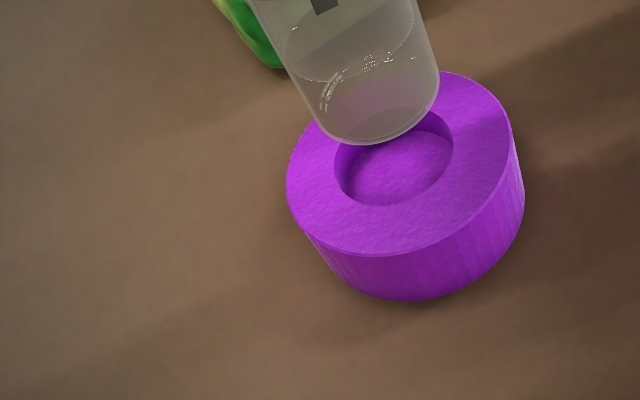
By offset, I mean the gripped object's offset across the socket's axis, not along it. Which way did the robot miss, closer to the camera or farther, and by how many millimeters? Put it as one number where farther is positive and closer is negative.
+2.7 mm

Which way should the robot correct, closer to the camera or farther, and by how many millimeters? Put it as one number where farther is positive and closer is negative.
-2.7 mm

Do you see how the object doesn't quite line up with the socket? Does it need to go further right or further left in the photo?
It needs to go further left.

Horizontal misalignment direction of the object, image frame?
right

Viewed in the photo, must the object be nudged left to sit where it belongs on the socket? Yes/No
Yes
